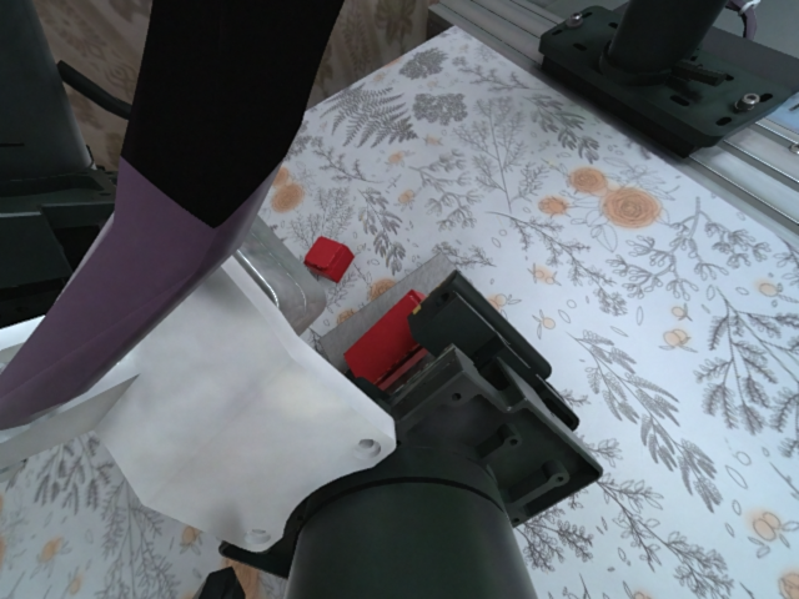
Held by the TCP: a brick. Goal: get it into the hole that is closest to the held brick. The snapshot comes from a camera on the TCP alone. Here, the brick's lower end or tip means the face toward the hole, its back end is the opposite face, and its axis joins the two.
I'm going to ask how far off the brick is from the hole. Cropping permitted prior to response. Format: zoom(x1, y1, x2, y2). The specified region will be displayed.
zoom(340, 280, 500, 440)
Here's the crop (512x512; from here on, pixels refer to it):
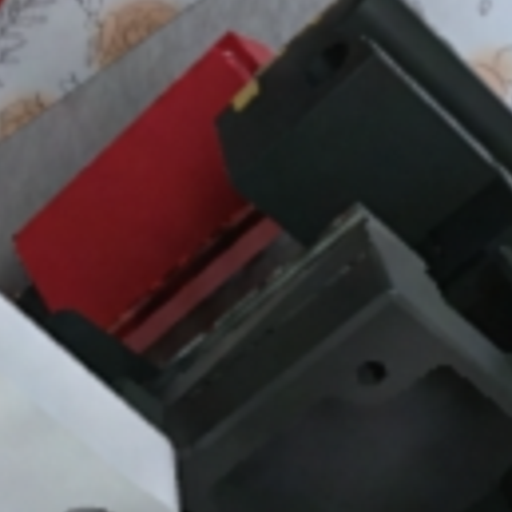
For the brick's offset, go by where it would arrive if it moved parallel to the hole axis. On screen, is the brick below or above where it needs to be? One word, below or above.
below
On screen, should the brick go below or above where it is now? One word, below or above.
above
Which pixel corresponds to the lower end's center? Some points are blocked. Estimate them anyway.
[201, 200]
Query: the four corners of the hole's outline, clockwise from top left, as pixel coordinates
[60, 230], [286, 66], [376, 176], [134, 354]
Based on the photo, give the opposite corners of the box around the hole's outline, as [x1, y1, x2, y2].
[60, 66, 376, 354]
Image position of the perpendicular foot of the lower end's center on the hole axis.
[202, 191]
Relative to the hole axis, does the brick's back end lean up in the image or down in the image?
Down
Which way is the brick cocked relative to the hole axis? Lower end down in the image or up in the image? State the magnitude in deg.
Up, 11°
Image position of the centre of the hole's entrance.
[214, 204]
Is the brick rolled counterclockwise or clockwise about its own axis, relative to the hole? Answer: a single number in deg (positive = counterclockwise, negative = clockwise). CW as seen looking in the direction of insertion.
1
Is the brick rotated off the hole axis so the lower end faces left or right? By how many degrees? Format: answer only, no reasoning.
Right, 14°
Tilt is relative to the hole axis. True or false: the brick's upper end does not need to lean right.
false
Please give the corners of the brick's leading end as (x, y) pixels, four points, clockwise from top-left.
[63, 233], [266, 44], [363, 161], [138, 354]
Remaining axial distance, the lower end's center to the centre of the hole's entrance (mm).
Unclear at this size: probably 0 to 16 mm. A closer look would settle it.
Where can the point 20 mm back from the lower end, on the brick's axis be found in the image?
[156, 200]
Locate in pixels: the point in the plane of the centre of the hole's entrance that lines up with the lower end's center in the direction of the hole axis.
[213, 212]
